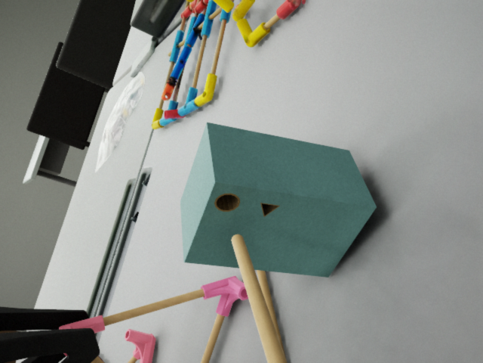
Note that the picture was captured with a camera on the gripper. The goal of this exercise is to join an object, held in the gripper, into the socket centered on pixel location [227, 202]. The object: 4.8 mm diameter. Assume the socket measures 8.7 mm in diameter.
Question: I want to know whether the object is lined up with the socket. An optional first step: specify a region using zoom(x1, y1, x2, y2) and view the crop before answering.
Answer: zoom(140, 170, 330, 360)
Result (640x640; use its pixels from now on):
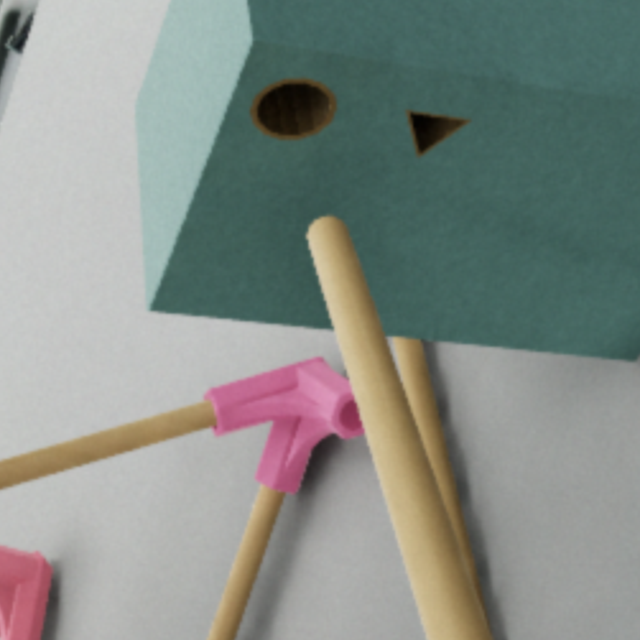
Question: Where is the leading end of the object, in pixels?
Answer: (327, 233)
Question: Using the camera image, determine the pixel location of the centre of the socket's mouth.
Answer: (293, 109)
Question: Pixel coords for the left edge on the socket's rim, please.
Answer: (257, 115)
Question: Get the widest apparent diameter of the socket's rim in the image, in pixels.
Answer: 74 px
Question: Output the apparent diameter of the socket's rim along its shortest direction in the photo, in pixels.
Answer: 52 px
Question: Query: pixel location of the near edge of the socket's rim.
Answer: (289, 82)
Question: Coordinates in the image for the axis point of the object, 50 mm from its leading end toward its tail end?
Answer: (414, 500)
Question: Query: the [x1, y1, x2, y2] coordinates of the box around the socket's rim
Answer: [256, 82, 330, 135]
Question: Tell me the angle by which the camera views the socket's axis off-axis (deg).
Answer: 45 degrees
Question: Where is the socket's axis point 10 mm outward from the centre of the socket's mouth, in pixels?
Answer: (303, 171)
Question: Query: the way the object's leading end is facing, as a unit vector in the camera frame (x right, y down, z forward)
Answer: [-0.16, -0.35, 0.92]
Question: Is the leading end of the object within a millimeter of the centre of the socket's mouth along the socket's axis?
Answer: no
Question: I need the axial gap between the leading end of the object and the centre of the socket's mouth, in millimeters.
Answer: 12.7 mm
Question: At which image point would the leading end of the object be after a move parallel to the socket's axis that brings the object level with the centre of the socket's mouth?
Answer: (313, 154)
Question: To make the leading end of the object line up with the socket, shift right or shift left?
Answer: left
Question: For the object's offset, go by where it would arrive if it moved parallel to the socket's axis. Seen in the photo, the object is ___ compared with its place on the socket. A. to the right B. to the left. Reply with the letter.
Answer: A
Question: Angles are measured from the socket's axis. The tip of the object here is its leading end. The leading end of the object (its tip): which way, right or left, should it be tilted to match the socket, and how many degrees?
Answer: Right, 4°
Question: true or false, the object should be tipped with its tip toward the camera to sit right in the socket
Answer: true
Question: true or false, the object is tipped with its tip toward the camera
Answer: false
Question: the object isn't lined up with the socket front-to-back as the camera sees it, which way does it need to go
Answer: forward, toward the camera
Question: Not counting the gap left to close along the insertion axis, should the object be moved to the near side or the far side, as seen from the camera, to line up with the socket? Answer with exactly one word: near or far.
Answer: near
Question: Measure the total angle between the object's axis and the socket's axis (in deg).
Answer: 21 degrees
